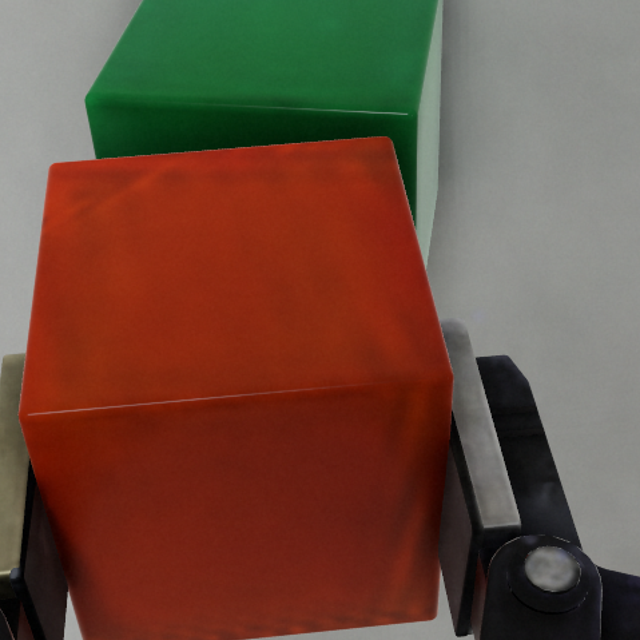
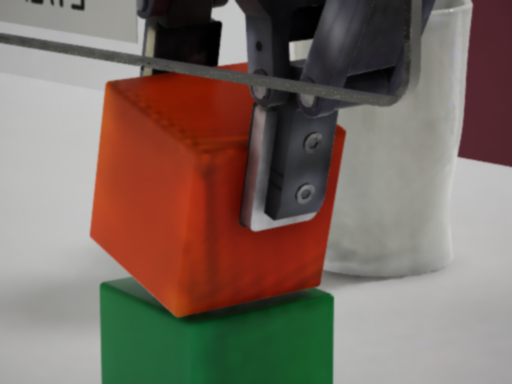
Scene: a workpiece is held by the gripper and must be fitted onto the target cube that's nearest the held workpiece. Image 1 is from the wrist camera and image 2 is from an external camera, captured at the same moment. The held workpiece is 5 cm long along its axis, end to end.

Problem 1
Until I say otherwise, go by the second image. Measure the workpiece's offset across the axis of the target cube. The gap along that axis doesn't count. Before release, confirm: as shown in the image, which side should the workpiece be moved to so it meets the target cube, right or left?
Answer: Right
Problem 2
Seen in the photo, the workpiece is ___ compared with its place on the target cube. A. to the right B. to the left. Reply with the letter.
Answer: B
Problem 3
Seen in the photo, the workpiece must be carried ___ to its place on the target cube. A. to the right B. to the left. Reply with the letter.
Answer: A
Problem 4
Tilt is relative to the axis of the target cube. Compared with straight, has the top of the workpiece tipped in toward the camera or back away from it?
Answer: It has tipped 13 degrees in toward the camera.
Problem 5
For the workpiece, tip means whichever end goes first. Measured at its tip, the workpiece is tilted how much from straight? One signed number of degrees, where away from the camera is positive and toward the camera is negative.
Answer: +13°
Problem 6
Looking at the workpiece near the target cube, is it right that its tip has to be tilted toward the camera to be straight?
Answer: Yes
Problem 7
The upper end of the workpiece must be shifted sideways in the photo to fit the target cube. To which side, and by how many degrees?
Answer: Left, 7°
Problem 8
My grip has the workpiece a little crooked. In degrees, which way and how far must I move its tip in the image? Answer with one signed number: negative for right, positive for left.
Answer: -7°
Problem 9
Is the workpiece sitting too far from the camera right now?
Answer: Yes
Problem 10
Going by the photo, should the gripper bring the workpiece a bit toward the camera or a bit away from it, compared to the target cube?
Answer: A bit toward the camera, 1 mm.
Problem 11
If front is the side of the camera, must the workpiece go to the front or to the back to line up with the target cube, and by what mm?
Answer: To the front, 1 mm.
